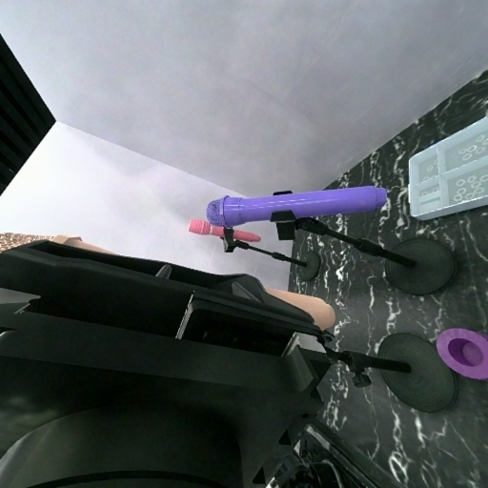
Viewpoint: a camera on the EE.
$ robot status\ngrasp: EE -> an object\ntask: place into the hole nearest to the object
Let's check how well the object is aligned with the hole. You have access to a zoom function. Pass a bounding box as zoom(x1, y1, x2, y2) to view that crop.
zoom(198, 170, 488, 460)
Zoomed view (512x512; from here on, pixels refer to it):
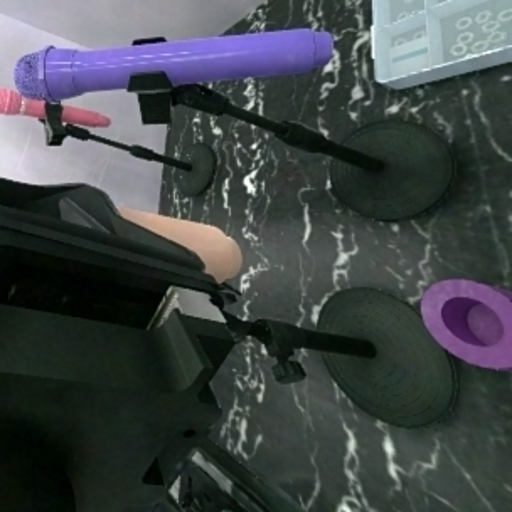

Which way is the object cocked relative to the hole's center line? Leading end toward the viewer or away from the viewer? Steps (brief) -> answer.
Leading end at (225, 256)
10 mm back along its center line: (212, 255)
If it were straight, that would be at (211, 253)
The difference has a component of 1.4 px toward the viewer
At about 1.33 px/mm, that's 1.4 / 1.33 = 1.1 mm
Its rear end leans asin(1.1 / 10) = 6° that way, so its leading end points away from the viewer
Final answer: Away
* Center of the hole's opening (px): (470, 320)
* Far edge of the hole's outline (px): (440, 313)
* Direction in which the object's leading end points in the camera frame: [0.89, 0.24, 0.38]
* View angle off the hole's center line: 23 degrees
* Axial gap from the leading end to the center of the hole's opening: 221.8 mm
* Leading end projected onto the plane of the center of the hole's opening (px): (469, 313)
